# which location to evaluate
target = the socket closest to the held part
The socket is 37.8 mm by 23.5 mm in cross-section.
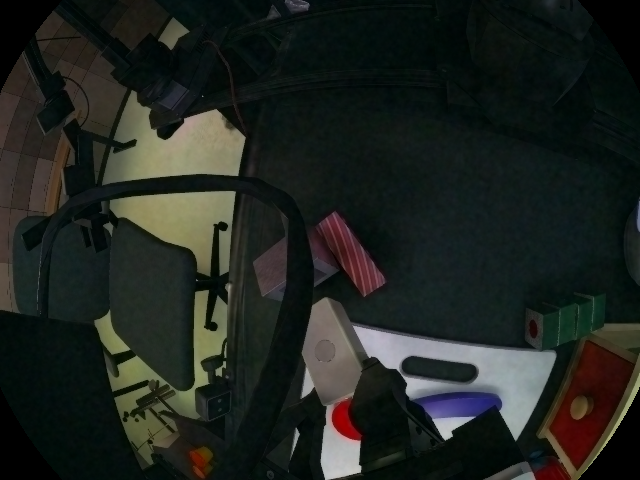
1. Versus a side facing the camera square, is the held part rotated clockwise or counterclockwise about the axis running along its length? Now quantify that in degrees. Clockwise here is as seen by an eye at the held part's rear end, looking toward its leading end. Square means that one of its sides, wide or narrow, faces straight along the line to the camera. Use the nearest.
Counterclockwise, 25.3°
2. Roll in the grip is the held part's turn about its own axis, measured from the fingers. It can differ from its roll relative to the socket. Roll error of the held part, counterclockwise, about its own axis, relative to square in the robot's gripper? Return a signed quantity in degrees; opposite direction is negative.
-0.8
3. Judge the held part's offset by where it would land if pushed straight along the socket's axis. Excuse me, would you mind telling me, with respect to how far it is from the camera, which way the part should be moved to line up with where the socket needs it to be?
Farther from the camera
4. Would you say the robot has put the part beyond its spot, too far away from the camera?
No
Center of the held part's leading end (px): (315, 310)
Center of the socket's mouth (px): (303, 282)
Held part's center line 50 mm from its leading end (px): (340, 369)
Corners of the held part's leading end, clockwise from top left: (289, 318), (326, 295), (340, 301), (305, 322)
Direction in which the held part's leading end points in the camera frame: [-0.35, -0.70, 0.62]
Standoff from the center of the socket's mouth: 28.5 mm
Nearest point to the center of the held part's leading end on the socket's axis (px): (314, 312)
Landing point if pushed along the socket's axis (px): (303, 280)
